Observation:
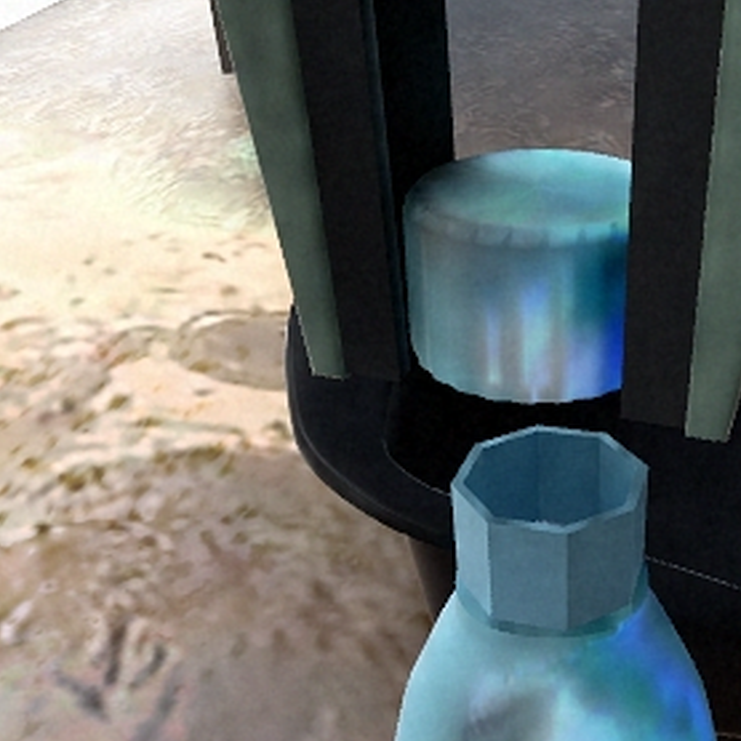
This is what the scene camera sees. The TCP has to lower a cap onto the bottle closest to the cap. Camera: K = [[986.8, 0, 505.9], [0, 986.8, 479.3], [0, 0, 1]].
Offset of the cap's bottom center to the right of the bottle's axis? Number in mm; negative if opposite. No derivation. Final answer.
-1.4
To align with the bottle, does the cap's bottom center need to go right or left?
Right
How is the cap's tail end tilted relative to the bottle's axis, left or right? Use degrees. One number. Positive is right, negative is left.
0.9
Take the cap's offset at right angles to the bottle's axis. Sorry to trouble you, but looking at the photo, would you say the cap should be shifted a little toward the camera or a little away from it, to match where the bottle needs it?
toward
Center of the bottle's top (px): [550, 475]
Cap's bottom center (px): [538, 341]
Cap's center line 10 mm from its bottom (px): [538, 266]
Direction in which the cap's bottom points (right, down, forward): [0.02, 0.82, 0.57]
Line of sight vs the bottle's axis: 56.6 degrees
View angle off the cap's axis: 63.2 degrees
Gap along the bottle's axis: 18.7 mm
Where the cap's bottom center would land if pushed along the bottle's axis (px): [540, 465]
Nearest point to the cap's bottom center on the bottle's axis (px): [549, 349]
